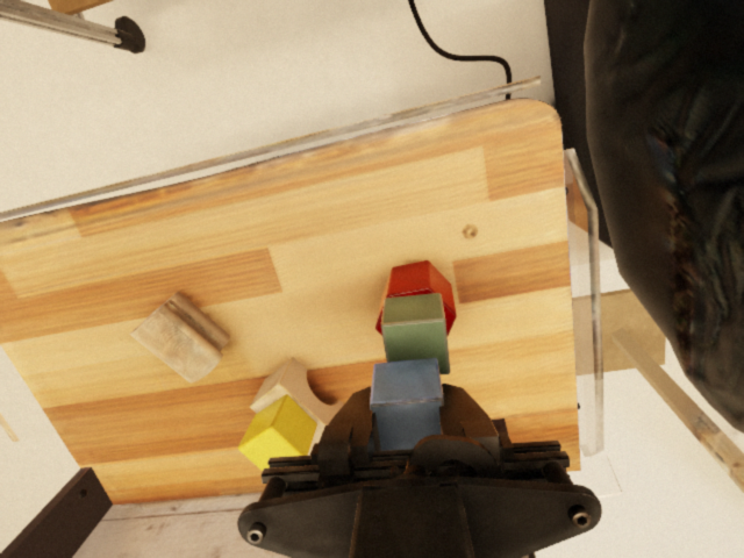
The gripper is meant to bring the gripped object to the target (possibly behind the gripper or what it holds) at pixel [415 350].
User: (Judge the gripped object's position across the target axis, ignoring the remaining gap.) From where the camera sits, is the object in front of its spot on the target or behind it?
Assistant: behind
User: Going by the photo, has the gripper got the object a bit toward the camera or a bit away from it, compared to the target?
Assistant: A bit away from the camera, 17.7 mm.
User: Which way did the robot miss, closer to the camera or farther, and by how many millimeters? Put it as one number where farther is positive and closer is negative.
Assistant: +17.7 mm
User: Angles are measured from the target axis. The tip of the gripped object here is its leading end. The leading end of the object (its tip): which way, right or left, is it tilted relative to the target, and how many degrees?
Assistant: Left, 5°
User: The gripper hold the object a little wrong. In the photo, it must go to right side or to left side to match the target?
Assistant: Right side
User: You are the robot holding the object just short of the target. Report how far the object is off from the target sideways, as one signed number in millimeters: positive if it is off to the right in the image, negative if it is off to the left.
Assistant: -3.8 mm
